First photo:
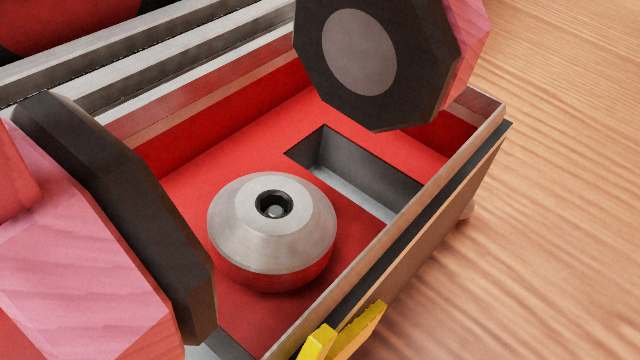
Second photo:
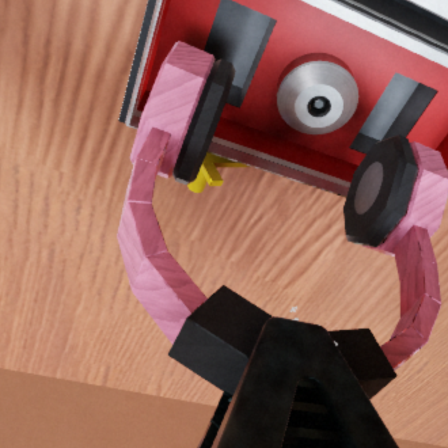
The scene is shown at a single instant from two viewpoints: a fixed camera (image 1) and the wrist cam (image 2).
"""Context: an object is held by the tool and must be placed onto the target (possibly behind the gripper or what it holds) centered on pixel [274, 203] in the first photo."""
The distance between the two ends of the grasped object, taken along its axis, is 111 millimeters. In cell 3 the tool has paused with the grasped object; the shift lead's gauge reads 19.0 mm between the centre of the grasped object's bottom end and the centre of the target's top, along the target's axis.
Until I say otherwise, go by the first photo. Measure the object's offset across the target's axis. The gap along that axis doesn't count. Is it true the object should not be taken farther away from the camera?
No
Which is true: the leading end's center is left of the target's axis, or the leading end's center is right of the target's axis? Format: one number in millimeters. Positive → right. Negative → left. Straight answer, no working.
-3.3
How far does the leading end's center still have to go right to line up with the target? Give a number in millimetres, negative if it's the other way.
3.3
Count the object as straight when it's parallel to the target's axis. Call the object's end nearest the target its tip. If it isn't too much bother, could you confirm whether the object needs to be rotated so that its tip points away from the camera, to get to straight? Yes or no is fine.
No
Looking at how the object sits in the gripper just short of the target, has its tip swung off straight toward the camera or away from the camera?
Its tip has swung 4° away from the camera.
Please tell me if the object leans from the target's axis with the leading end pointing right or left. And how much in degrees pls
1° right
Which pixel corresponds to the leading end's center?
[263, 186]
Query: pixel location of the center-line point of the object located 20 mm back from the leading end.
[264, 126]
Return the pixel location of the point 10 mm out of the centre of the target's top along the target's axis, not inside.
[276, 179]
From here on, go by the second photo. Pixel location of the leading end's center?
[296, 128]
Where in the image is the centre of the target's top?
[319, 106]
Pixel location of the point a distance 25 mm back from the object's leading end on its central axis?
[294, 164]
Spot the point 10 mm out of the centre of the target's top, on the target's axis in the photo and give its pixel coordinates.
[321, 118]
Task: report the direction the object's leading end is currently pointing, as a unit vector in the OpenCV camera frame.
[0.02, -0.61, 0.79]
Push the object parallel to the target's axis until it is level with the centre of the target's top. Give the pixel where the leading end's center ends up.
[294, 106]
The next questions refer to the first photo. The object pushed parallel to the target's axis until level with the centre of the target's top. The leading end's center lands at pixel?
[260, 233]
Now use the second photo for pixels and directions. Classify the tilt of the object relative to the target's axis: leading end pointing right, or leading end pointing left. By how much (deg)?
4° right
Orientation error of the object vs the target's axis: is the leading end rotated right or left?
right
